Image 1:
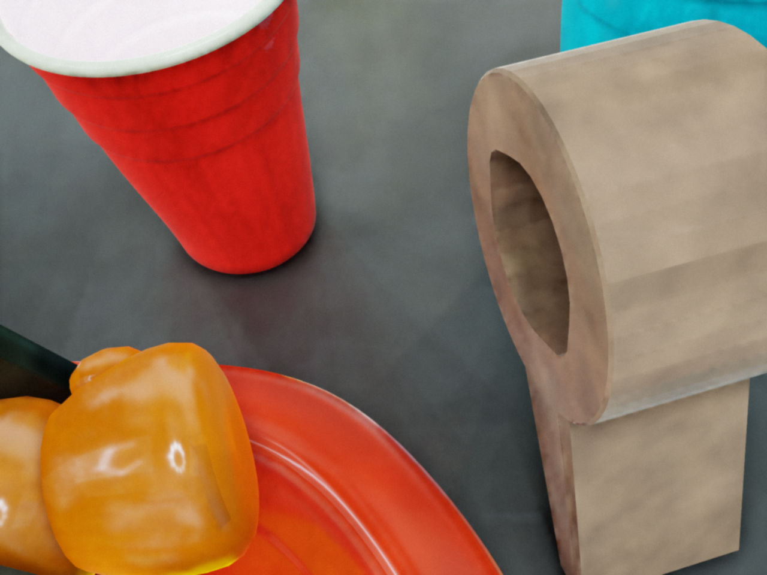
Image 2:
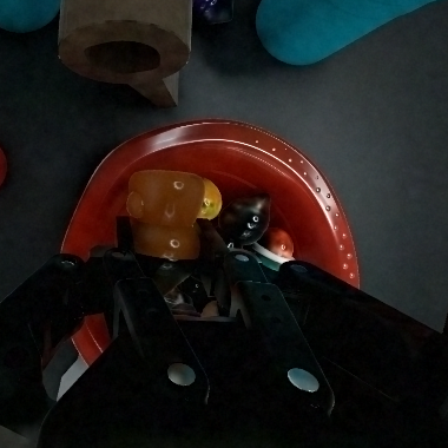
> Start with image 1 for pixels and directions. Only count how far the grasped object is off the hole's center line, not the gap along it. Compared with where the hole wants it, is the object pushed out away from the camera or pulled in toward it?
Pulled in
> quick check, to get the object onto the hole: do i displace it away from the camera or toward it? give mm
away from the camera, 16.8 mm
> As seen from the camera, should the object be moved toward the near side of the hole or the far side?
far
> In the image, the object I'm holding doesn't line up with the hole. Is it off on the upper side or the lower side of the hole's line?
lower
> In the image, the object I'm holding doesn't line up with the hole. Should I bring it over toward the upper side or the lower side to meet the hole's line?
upper
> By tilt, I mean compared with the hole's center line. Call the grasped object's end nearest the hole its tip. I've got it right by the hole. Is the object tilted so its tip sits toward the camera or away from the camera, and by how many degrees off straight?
Tip toward the camera, 2.2°
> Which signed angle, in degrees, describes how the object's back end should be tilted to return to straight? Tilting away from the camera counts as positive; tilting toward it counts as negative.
-2.2°
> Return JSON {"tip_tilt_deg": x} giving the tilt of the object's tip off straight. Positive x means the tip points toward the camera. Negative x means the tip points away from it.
{"tip_tilt_deg": 2.2}
